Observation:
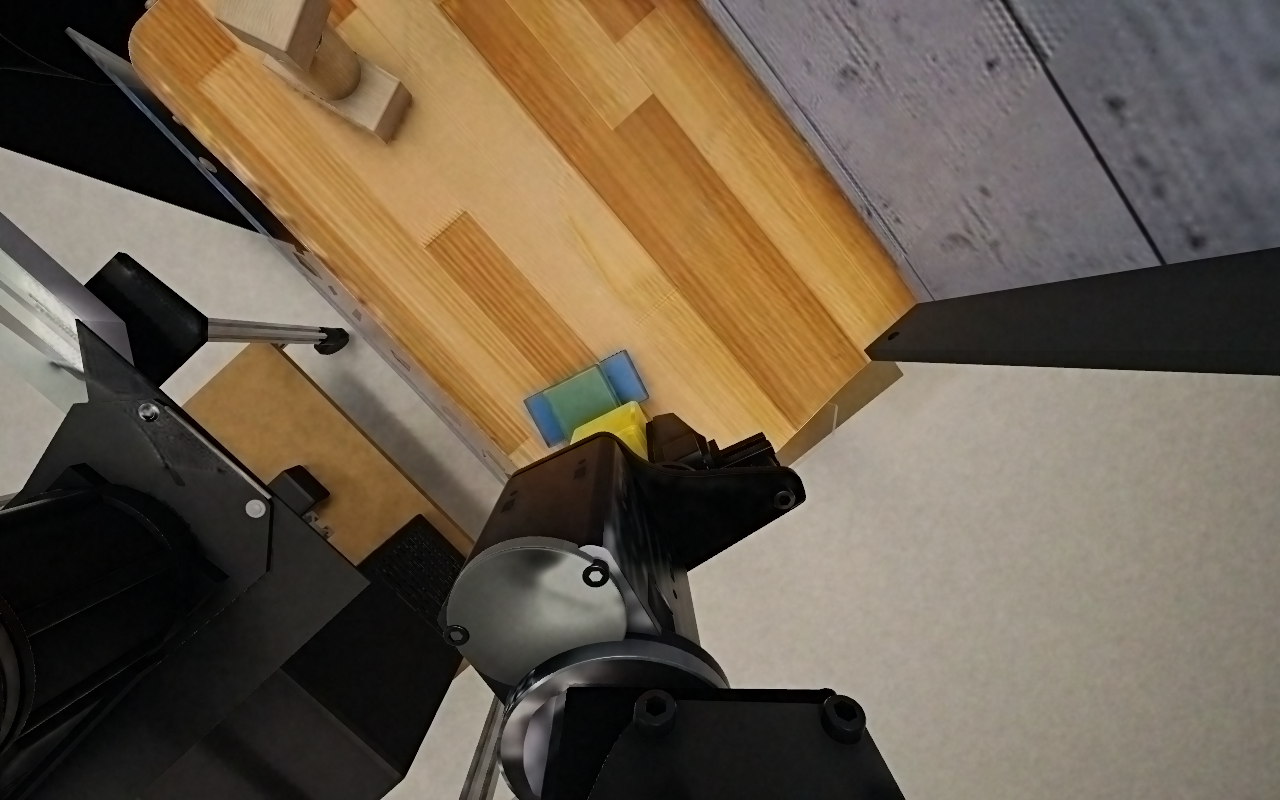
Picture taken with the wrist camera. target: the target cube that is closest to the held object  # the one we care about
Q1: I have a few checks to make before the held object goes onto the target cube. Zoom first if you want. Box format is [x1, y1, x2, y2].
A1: [480, 310, 780, 610]
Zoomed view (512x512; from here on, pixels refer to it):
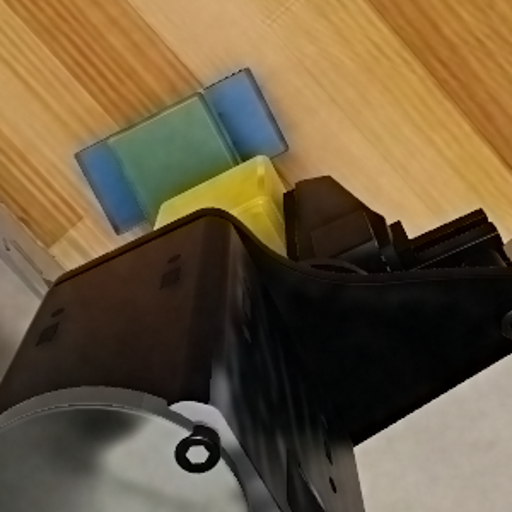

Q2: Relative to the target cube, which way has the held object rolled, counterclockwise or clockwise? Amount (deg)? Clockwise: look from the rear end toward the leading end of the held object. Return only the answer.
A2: 1° counterclockwise

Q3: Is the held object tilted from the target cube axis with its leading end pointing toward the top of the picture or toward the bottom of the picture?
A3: Up

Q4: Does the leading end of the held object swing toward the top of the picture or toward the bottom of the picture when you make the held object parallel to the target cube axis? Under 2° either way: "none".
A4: Down

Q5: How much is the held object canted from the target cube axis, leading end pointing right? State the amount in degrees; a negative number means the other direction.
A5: 2

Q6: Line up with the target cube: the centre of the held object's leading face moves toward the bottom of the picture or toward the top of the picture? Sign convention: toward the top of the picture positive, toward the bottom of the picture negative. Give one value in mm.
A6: 13.6

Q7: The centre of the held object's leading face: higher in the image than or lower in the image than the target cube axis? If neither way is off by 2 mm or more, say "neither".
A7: Lower
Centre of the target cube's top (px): [178, 164]
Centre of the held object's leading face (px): [240, 228]
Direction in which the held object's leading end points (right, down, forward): [-0.02, -0.31, 0.95]
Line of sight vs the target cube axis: 8°

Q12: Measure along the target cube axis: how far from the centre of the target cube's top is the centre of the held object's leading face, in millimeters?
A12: Can't tell exactly when looking along the axis: about 13 to 35 mm. A side view would settle it.
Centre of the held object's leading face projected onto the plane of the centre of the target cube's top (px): [238, 214]
